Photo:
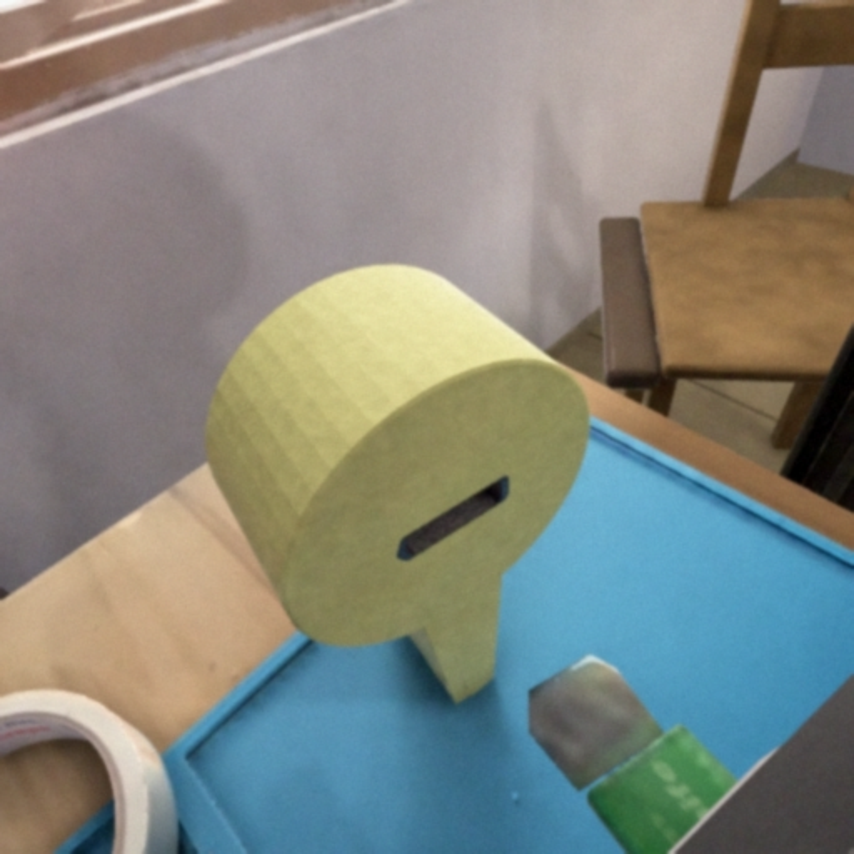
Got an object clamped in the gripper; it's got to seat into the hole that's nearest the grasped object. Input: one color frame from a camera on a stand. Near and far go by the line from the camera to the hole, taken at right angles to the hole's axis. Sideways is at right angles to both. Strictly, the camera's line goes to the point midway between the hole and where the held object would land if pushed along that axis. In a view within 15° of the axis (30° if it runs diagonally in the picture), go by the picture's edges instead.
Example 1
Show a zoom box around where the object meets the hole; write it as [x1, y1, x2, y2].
[330, 340, 830, 840]
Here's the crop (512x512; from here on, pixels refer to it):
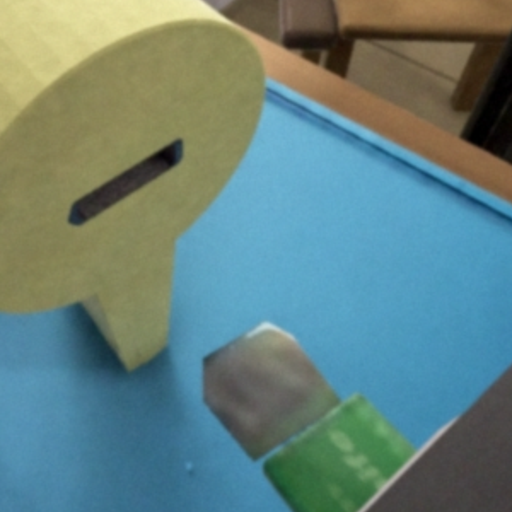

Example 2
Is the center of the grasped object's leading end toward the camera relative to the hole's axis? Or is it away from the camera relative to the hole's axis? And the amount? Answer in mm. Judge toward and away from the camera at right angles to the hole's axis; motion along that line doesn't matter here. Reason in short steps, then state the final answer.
Leading end at [228, 338], hole at [127, 183]
Gap along the axis ≈ 33.1 mm
Pushed straight in, it lands at [125, 214]
Its miss has a component of 22.4 px away from the camera
Scale that way ≈ 2.34 px/mm
Offset = 22.4 / 2.34 = 9.6 mm
So: away, 9.6 mm

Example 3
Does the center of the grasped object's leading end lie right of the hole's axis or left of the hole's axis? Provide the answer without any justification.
left

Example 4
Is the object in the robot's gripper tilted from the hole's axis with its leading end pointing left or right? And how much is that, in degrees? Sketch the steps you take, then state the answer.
Leading end at [228, 338]
20 mm back along its center line: [311, 436]
If it were straight, that would be at [310, 437]
The difference has a component of 1.3 px right
At about 6.14 px/mm, that's 1.3 / 6.14 = 0.2 mm
Its rear end leans asin(0.2 / 20) = 1° that way, so its leading end points left
So: left, 1 deg
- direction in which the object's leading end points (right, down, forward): [-0.55, -0.55, 0.63]
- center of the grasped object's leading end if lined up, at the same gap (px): [237, 309]
